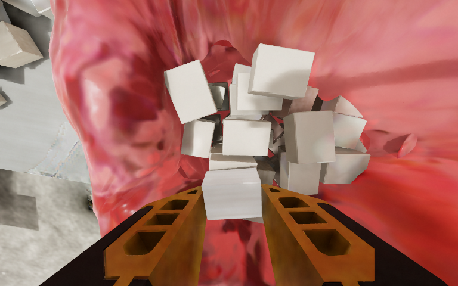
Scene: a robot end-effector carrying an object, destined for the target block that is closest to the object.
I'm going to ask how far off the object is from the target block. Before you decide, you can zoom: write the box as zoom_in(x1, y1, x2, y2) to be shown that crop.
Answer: zoom_in(190, 130, 290, 230)
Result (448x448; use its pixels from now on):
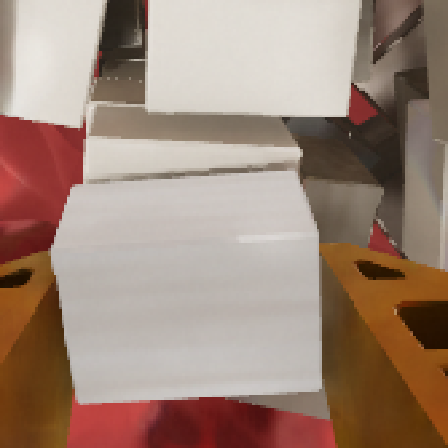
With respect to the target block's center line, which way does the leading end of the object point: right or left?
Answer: Right
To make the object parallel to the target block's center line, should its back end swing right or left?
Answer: Right
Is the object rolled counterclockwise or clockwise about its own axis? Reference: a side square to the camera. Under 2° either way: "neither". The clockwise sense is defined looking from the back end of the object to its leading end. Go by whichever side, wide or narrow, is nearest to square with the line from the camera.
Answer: Counterclockwise
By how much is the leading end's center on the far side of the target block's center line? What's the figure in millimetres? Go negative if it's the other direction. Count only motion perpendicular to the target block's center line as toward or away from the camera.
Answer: 4
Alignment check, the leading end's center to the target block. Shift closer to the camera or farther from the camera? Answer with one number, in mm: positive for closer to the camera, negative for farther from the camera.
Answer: 4
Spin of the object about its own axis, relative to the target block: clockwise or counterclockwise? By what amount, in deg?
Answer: 10° counterclockwise
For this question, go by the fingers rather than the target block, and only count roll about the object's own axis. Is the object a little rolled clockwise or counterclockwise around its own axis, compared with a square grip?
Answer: Counterclockwise
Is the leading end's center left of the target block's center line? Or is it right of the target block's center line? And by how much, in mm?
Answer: 1 mm left
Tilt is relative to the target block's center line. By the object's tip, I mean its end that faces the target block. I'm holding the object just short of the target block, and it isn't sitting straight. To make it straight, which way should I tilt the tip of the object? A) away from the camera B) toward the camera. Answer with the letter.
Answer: A
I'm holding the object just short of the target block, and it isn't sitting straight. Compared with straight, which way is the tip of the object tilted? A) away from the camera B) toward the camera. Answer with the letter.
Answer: B
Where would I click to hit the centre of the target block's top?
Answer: (188, 218)
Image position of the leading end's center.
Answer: (190, 247)
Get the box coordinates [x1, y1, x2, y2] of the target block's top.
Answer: [77, 136, 305, 294]
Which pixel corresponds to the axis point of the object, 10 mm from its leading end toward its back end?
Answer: (190, 288)
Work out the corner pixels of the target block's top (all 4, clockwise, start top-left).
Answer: (84, 136), (305, 148), (284, 294), (77, 286)
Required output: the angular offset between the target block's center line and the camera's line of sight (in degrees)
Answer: 29
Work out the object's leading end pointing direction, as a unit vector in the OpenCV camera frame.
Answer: [0.02, -0.32, 0.95]
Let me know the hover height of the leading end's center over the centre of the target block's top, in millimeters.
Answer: 2
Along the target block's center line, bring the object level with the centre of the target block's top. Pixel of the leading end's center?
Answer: (188, 239)
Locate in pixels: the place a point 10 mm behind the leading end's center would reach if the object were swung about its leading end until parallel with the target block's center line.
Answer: (195, 284)
